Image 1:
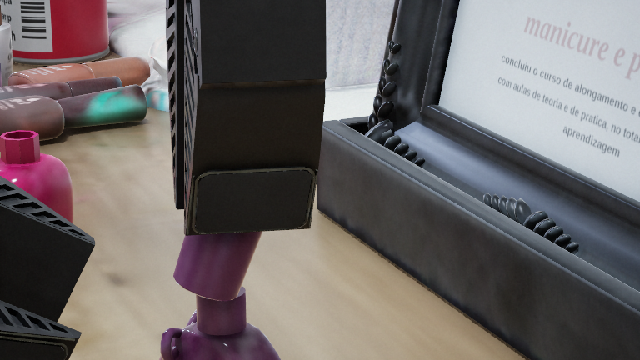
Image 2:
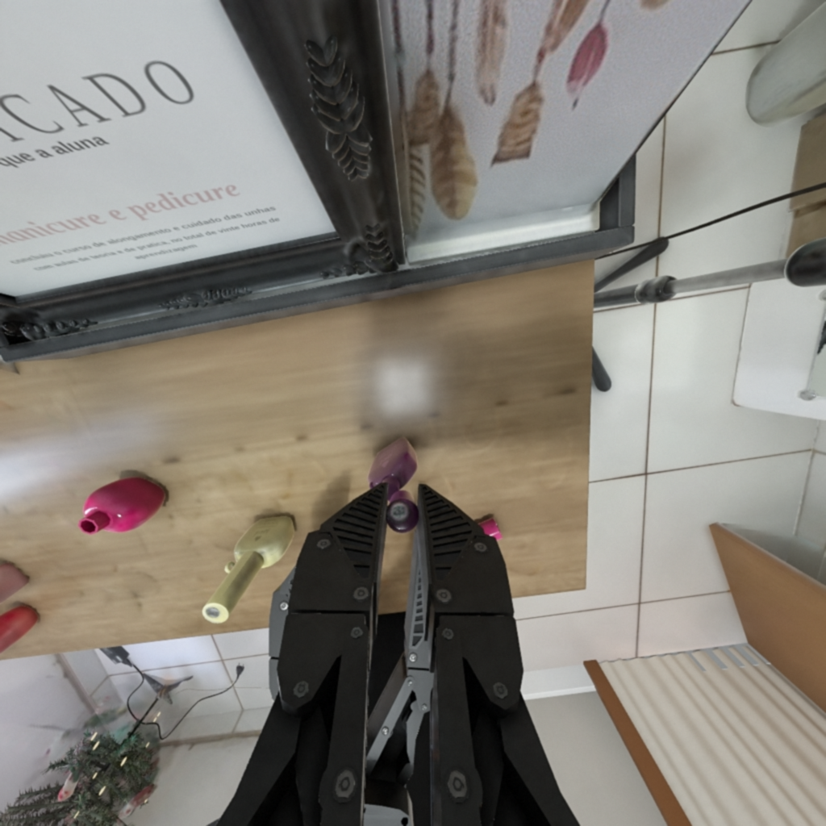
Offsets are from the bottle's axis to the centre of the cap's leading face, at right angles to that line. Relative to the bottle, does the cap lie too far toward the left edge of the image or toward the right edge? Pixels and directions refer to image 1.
It lies too far toward the left edge.
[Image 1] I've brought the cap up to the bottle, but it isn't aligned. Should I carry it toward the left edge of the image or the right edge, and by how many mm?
The right edge, 4 mm
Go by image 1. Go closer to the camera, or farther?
Farther.
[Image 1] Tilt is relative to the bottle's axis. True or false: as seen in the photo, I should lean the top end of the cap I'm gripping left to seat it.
True
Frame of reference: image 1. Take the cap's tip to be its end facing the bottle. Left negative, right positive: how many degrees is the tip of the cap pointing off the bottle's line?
-20°
